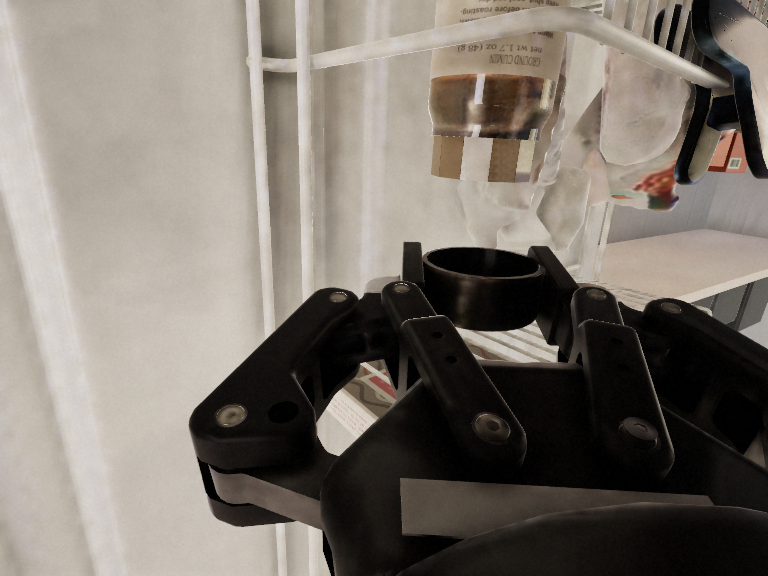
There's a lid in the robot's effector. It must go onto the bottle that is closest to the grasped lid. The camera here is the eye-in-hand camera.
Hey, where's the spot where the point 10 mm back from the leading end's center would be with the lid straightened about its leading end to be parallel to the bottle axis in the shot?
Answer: (478, 286)
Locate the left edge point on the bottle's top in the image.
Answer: (431, 174)
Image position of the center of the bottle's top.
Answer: (479, 177)
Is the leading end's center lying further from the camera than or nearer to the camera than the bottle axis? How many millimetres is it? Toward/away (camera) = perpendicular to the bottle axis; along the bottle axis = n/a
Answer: Can't tell exactly from this view: somewhere between 40.0 mm nearer and 15.0 mm nearer. I'd look again from closer, or from another side.
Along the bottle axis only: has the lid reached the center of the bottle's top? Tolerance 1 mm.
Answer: No
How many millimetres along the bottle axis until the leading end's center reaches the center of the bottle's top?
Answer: 27.6 mm
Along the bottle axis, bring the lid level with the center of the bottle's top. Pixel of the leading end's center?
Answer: (492, 182)
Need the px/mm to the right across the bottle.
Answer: 2.6
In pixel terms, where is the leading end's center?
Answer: (481, 260)
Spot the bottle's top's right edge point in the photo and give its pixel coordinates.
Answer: (530, 181)
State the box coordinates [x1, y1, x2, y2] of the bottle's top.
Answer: [431, 173, 529, 182]
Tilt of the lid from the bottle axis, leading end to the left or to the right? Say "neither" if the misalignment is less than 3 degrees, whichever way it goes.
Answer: neither
